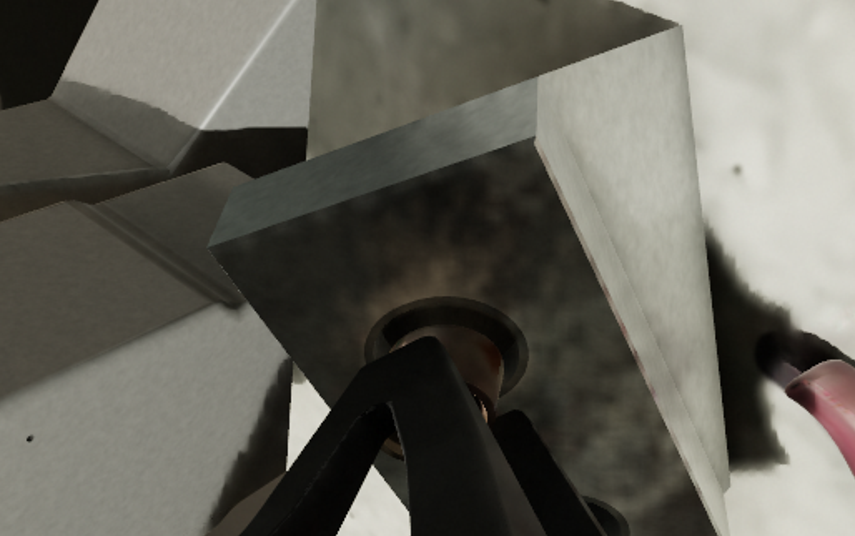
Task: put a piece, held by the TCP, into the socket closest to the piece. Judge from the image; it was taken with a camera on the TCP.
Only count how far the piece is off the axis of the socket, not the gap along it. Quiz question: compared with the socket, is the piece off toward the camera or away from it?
Away from it
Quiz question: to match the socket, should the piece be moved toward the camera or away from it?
Toward it
